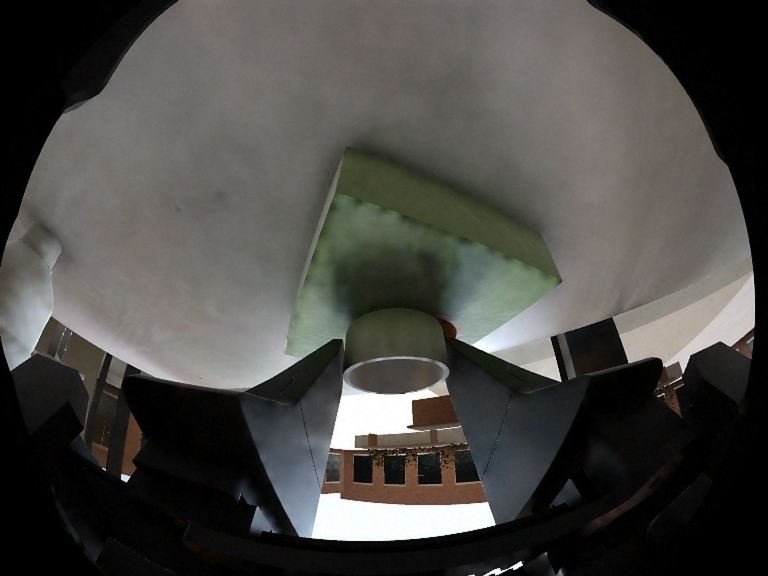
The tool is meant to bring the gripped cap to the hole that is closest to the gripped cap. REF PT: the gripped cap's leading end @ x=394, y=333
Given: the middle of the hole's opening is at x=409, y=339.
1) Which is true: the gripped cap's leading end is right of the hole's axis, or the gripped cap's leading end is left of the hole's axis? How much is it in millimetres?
5.9 mm left

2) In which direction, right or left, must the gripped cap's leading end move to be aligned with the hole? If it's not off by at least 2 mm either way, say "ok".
right

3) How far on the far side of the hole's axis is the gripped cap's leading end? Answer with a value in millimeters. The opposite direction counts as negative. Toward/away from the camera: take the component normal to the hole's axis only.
-9.1

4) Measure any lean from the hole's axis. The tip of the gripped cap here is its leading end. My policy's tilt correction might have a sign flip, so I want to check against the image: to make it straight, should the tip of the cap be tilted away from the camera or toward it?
The tip should be tilted toward the camera.
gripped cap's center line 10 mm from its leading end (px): x=395, y=355
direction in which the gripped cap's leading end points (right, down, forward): [-0.01, -0.78, 0.63]
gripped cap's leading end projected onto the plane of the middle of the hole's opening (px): x=394, y=330
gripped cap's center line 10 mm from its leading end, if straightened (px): x=395, y=356
